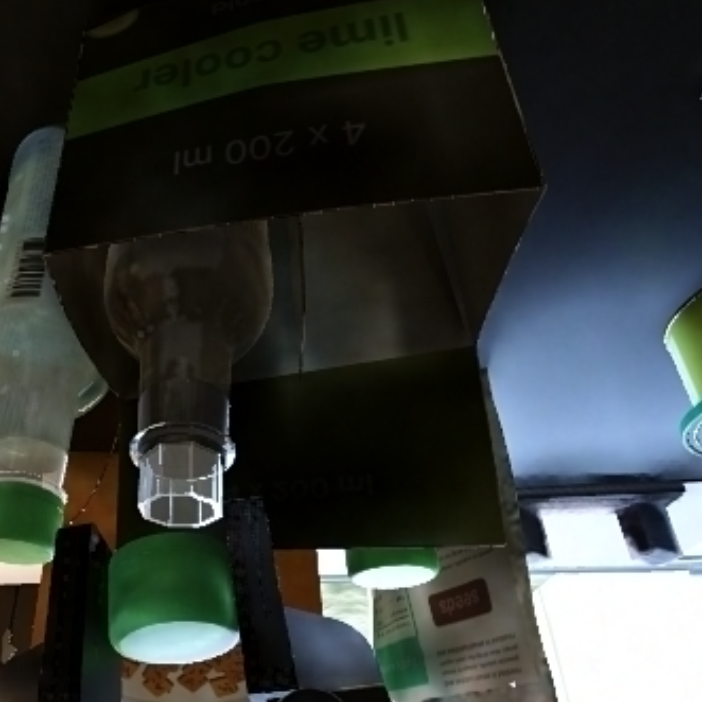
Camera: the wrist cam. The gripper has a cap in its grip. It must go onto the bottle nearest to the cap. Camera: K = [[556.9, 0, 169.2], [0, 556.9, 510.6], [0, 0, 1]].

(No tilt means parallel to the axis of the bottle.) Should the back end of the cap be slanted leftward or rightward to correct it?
It should be slanted leftward.
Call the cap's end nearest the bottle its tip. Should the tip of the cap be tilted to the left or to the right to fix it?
The tip should be tilted to the right.
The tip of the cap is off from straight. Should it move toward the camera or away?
toward
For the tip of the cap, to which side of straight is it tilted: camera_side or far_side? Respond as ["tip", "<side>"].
["tip", "far_side"]
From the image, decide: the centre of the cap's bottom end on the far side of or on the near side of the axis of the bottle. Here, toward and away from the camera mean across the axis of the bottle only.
near side
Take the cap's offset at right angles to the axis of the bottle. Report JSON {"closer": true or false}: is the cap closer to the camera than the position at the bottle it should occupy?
{"closer": true}
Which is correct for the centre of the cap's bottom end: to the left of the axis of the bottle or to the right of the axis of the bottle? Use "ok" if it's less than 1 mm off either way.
left
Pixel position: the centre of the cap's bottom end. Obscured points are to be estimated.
[171, 564]
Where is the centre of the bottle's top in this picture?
[180, 511]
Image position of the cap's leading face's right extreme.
[233, 562]
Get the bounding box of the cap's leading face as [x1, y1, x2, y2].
[109, 531, 233, 592]
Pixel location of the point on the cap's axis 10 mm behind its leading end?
[174, 609]
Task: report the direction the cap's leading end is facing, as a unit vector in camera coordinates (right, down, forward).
[-0.05, -0.83, 0.56]
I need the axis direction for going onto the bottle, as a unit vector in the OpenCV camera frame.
[0.04, -0.91, 0.42]
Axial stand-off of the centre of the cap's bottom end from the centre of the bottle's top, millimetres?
18 mm
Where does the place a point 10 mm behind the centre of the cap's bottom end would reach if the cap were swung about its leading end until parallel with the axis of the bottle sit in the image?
[169, 612]
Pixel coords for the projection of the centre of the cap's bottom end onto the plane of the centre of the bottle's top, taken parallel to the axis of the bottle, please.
[174, 486]
